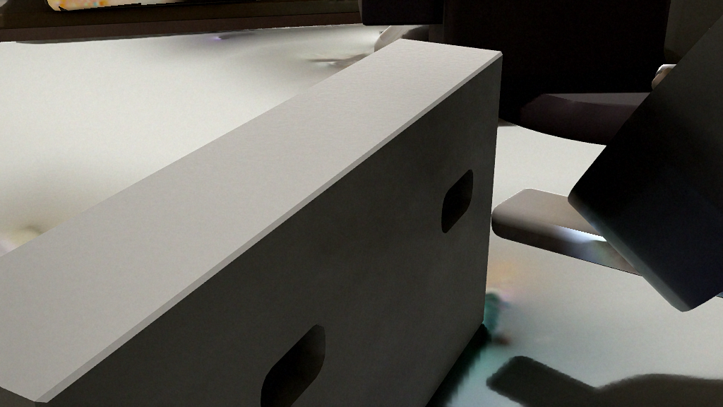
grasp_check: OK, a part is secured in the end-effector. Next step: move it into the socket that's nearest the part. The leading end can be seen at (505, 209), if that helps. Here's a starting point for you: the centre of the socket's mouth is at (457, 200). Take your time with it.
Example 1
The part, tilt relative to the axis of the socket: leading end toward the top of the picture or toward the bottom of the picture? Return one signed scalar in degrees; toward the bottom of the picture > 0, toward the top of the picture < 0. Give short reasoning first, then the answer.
Leading end at (505, 209)
20 mm back along its center line: (591, 230)
If it were straight, that would be at (598, 229)
The difference has a component of 2.6 px toward the bottom of the picture
At about 4.91 px/mm, that's 2.6 / 4.91 = 0.5 mm
Its tail end leans asin(0.5 / 20) = 1° that way, so its leading end points toward the top of the picture
Answer: -1
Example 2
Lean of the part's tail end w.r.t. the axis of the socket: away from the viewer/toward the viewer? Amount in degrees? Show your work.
If it were straight, the part would be seen about 75° from end-on
It's seen about 61° from end-on
Its tail end leans 75 - 61 = 14° toward the viewer, so its leading end points away from the viewer
Answer: Toward, 14 degrees
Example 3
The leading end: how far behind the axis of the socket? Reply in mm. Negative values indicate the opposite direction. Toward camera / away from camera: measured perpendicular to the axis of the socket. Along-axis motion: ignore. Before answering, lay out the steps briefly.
Leading end at (505, 209), socket at (457, 200)
Gap along the axis ≈ 7.1 mm
Pushed straight in, it lands at (474, 203)
Its miss has a component of 16.6 px away from the viewer
Scale that way ≈ 1.43 px/mm
Offset = 16.6 / 1.43 = 11.6 mm
Answer: +11.6
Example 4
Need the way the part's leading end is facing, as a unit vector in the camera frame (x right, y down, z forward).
[-0.75, -0.21, 0.63]
